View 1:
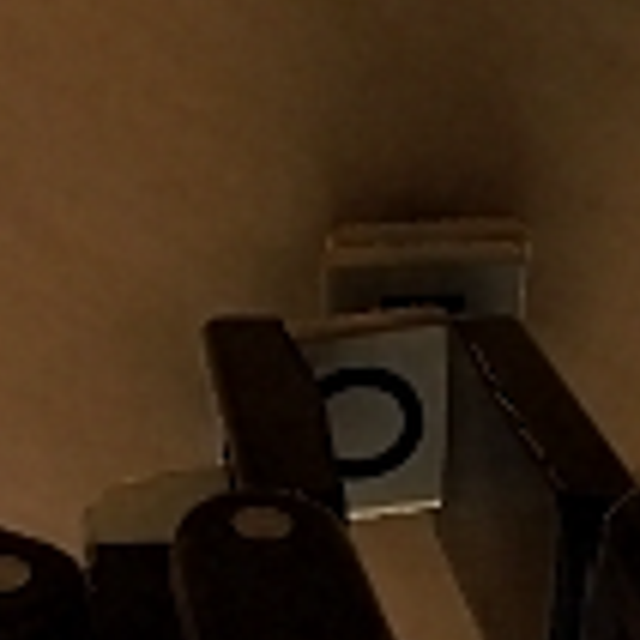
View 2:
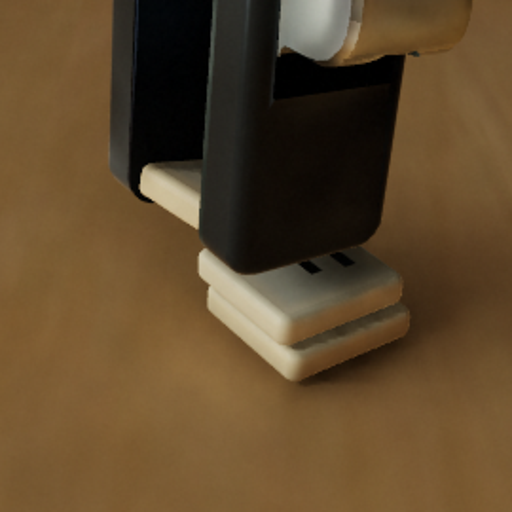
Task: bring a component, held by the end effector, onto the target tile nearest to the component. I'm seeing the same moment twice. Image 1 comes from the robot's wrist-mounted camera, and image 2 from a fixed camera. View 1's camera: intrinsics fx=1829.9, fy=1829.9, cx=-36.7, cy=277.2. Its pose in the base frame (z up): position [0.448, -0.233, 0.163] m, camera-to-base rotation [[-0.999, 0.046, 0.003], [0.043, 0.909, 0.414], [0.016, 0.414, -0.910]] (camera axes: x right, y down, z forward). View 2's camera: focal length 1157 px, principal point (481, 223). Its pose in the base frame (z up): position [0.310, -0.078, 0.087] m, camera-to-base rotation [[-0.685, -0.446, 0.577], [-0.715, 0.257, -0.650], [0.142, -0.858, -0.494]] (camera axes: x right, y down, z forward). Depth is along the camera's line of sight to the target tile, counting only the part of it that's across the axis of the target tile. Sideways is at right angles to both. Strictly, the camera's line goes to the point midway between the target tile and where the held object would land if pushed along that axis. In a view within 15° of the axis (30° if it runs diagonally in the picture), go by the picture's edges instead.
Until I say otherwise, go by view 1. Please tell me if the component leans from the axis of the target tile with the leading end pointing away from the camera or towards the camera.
Away

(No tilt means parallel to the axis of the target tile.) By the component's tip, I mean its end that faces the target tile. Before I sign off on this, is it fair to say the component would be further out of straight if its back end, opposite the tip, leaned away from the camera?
No

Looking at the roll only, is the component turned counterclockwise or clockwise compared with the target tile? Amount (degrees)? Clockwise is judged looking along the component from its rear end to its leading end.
Counterclockwise, 6°
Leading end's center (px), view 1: (350, 409)
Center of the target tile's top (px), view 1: (422, 349)
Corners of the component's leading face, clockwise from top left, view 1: (239, 327), (443, 299), (459, 489), (261, 516)
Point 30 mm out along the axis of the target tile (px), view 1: (514, 518)
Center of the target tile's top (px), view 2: (301, 261)
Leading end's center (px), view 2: (243, 212)
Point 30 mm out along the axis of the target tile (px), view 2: (319, 33)
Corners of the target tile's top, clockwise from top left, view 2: (193, 247), (317, 209), (409, 276), (283, 323)
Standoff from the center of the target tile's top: 4.3 mm
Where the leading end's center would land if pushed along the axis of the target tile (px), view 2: (241, 242)
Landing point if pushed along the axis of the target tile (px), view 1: (341, 387)
